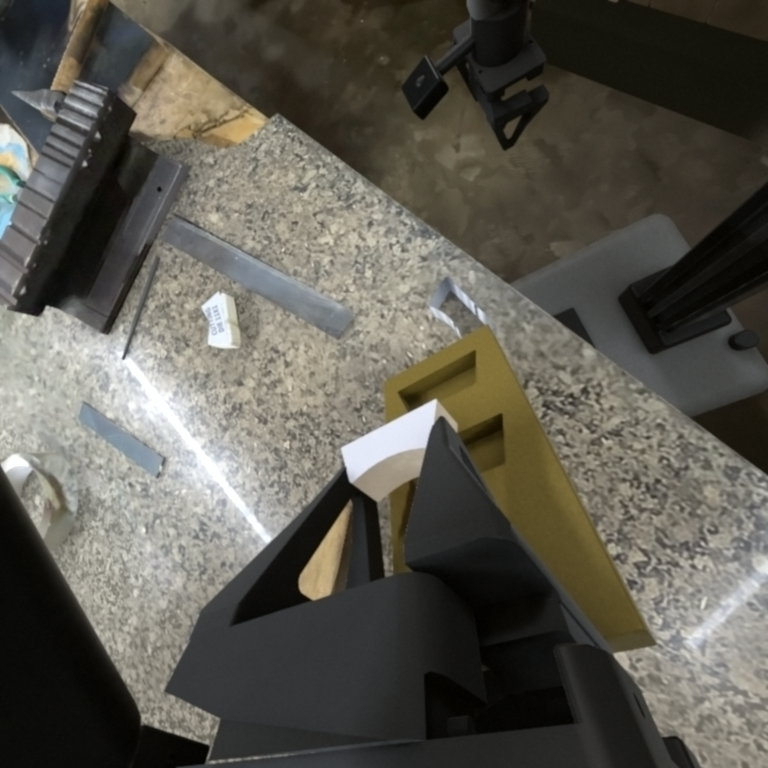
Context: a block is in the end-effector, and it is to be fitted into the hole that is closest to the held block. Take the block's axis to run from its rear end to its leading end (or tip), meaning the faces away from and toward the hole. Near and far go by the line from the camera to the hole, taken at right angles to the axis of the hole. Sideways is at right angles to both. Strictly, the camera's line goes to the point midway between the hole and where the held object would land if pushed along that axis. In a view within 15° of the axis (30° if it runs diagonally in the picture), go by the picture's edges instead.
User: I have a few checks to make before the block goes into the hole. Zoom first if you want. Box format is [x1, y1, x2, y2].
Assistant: [300, 390, 550, 640]
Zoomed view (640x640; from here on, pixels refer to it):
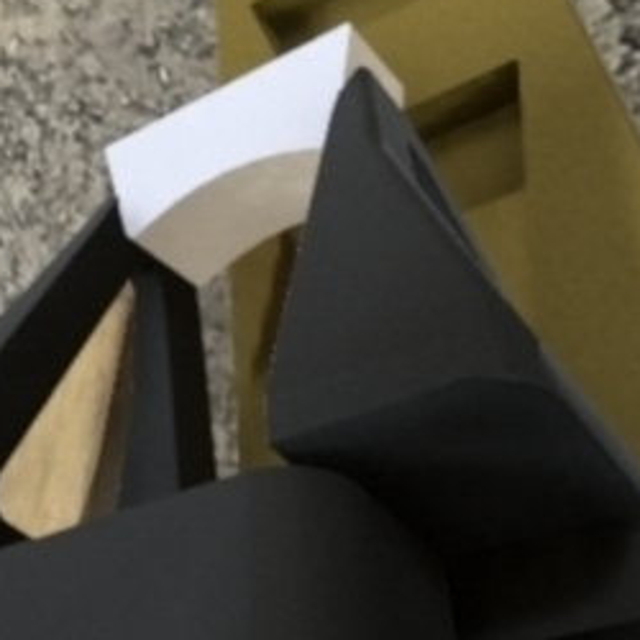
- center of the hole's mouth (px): (397,172)
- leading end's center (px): (285,194)
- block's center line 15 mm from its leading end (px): (234,148)
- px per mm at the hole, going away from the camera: 4.5
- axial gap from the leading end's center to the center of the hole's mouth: 15.4 mm
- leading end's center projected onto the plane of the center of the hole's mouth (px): (332,237)
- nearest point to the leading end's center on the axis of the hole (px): (354,125)
